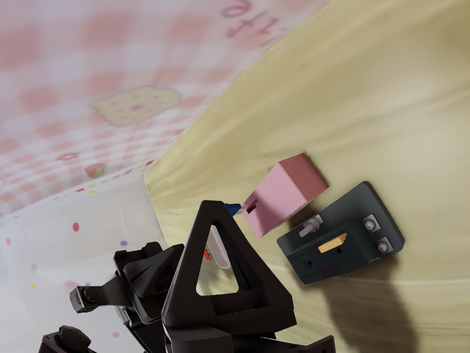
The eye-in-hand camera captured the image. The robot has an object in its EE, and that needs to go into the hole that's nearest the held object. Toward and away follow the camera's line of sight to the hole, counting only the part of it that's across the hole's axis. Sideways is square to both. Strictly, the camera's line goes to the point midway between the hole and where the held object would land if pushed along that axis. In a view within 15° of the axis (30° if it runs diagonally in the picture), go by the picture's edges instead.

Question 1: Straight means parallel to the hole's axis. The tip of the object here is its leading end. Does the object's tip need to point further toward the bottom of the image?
No
